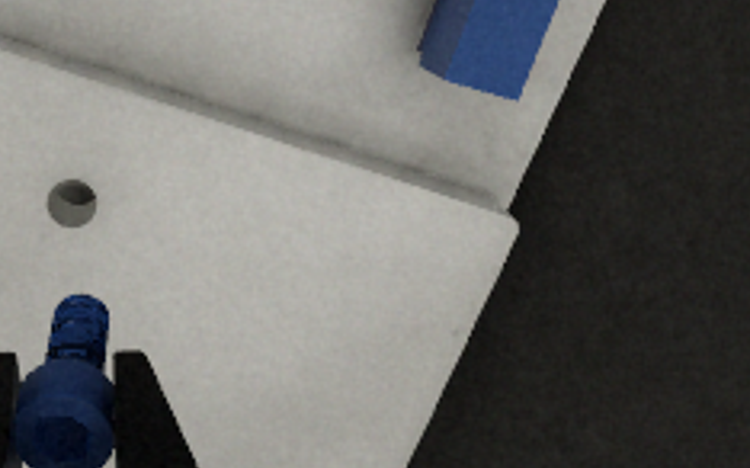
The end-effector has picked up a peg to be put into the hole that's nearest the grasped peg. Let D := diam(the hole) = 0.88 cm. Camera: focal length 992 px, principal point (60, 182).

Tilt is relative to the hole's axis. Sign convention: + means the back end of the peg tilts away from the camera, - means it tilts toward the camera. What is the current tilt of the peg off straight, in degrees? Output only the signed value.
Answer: +7
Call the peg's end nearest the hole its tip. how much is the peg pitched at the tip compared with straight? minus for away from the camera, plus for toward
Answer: +7°
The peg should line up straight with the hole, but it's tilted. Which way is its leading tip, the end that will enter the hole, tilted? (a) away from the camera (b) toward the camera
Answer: b
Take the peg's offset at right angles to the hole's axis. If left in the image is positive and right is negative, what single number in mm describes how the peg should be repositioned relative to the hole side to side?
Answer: +6 mm
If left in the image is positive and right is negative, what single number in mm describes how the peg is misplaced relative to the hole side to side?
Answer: -6 mm
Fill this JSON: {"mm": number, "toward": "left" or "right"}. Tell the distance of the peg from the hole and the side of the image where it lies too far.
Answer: {"mm": 6, "toward": "right"}
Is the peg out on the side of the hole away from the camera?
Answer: Yes
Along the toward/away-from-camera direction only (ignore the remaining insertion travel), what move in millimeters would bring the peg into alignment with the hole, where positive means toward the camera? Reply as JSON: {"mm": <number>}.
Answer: {"mm": 5}
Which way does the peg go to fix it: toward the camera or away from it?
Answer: Toward the camera, 5 mm.
